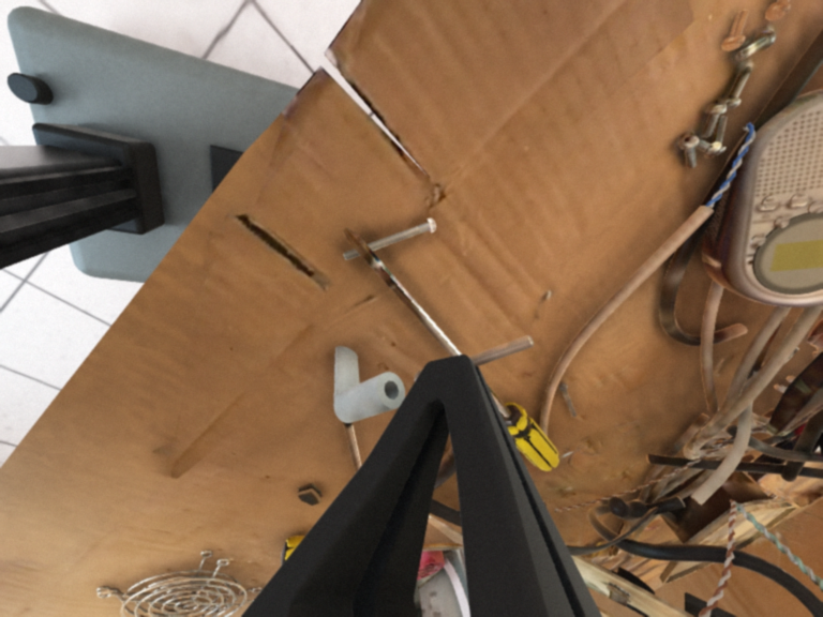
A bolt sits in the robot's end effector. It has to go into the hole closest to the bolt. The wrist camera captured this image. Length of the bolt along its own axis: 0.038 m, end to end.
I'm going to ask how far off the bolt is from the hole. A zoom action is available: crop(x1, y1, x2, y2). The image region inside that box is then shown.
crop(360, 320, 500, 460)
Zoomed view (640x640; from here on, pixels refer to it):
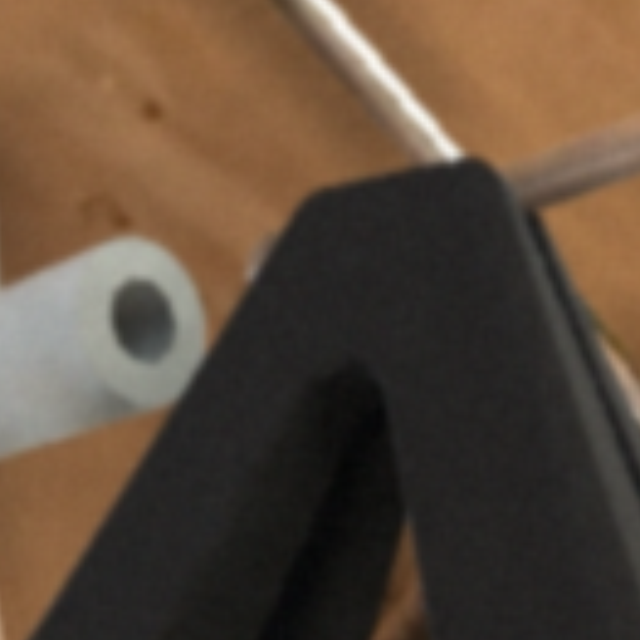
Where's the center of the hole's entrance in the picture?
(143, 319)
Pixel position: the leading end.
(258, 282)
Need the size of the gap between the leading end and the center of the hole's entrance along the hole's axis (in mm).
12.7
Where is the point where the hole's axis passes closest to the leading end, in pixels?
(257, 276)
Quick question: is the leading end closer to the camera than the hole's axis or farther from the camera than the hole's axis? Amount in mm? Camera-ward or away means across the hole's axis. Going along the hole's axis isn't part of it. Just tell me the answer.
0.1 mm closer
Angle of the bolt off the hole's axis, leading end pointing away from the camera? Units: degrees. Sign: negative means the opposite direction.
-14
